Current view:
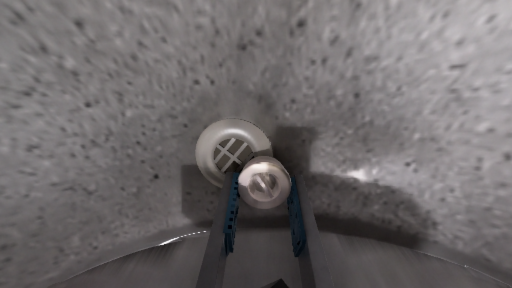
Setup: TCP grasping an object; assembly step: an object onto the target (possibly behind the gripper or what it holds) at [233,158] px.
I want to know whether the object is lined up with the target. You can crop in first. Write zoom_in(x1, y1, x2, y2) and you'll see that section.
zoom_in(160, 40, 400, 280)
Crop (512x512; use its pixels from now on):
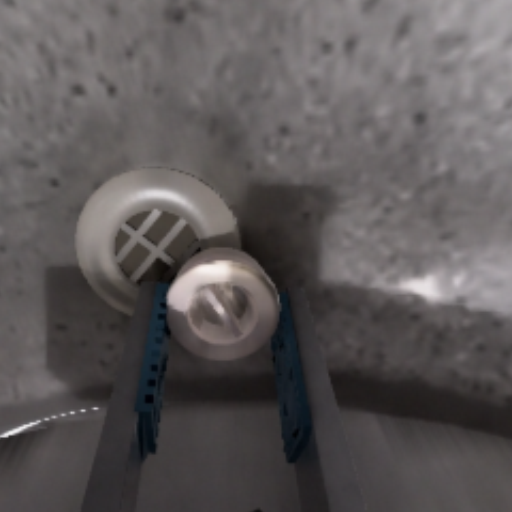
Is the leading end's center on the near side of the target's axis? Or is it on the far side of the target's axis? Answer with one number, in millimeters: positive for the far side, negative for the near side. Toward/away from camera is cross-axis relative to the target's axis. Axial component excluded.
9
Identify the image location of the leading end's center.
(221, 288)
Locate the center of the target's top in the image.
(156, 252)
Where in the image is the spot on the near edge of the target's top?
(167, 175)
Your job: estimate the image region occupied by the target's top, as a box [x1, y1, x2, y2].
[78, 176, 235, 319]
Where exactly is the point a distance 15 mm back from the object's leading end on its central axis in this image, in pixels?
(222, 311)
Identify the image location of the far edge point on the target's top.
(147, 319)
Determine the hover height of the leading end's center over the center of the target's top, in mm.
1 mm
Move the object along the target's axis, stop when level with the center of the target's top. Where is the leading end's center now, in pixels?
(221, 286)
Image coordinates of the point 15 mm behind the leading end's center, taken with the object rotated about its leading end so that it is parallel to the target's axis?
(221, 312)
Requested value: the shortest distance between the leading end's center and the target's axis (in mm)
26 mm
